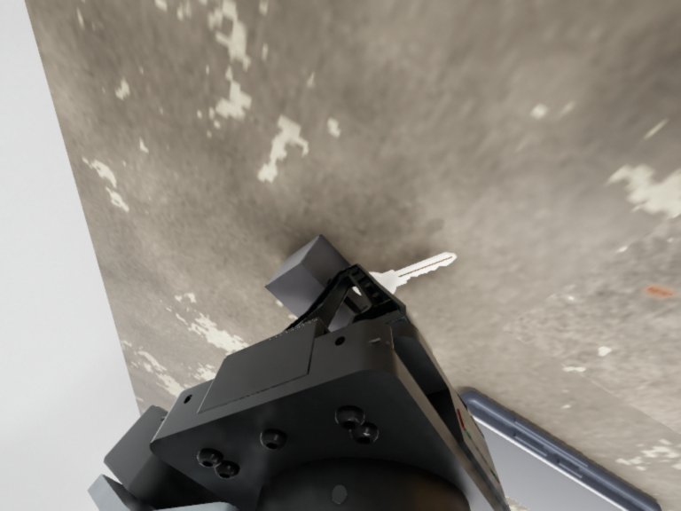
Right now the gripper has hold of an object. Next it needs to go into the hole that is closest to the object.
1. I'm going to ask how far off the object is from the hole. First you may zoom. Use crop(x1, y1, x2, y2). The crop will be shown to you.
crop(290, 160, 500, 370)
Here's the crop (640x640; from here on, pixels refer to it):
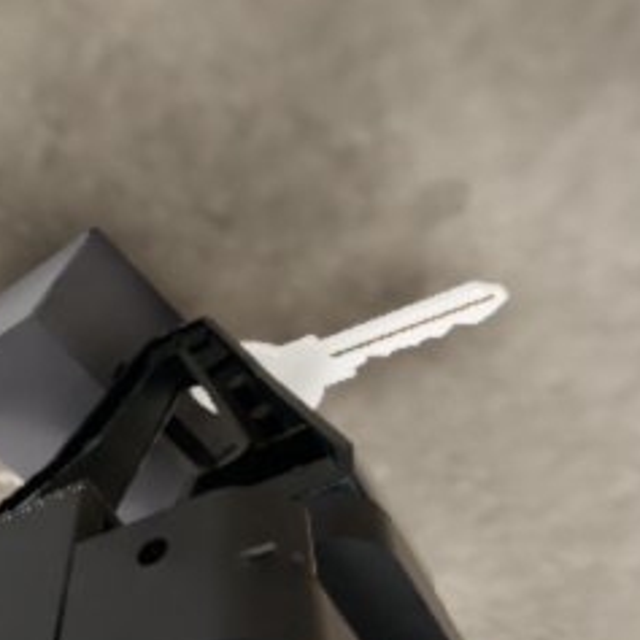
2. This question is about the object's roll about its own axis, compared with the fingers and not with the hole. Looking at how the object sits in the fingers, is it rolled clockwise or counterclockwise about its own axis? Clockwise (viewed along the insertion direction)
counterclockwise
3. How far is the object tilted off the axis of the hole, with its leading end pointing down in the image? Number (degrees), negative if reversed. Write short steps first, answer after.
Leading end at [204, 403]
50 mm back along its center line: [435, 316]
If it were straight, that would be at [427, 298]
The difference has a component of 19.2 px down in the image
At about 6.39 px/mm, that's 19.2 / 6.39 = 3.0 mm
Its tail end leans asin(3.0 / 50) = 3° that way, so its leading end points up in the image
Final answer: -3
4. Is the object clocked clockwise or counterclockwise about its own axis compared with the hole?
counterclockwise
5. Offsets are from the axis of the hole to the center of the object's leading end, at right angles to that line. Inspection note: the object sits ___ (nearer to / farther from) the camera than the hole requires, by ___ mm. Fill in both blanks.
Farther from, 7.0 mm
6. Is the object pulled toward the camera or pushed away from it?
pushed
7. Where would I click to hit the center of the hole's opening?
[166, 420]
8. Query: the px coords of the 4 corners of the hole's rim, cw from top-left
[121, 359], [218, 460], [210, 480], [110, 378]
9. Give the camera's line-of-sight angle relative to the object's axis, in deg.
51
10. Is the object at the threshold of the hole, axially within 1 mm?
no
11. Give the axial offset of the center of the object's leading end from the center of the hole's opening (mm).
4.7
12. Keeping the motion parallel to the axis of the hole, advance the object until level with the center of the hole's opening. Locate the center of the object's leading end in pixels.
[187, 411]
